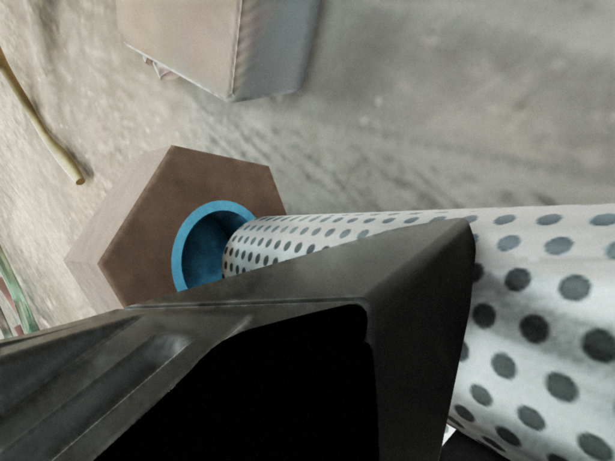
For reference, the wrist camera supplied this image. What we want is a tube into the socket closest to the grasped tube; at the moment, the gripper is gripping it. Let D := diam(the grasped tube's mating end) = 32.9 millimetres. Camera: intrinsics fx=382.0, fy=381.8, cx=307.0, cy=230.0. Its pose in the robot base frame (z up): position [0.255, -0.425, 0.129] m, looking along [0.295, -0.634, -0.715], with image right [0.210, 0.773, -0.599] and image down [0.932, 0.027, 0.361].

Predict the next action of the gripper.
Swing the tube's back end 4° toward the top of the picture and 20° away from the viewer, pivoting on its leading end. Move the tube 1.1 mm toward the top of the picture and 7.6 mm toward the viewer. Then slide it straight in.
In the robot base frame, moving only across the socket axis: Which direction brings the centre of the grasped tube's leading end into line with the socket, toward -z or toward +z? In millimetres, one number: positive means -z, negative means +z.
-6.3
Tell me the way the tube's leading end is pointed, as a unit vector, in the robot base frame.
[0.13, -0.93, -0.34]
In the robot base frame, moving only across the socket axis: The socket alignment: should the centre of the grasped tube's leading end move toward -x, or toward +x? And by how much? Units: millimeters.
4.5 mm -x
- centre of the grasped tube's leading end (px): [269, 265]
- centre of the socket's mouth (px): [225, 259]
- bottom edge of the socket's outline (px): [221, 309]
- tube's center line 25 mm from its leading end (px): [305, 274]
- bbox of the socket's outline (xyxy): [181, 210, 261, 309]
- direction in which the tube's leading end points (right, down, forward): [-0.49, -0.02, 0.87]
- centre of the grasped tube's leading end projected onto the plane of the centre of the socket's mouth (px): [242, 263]
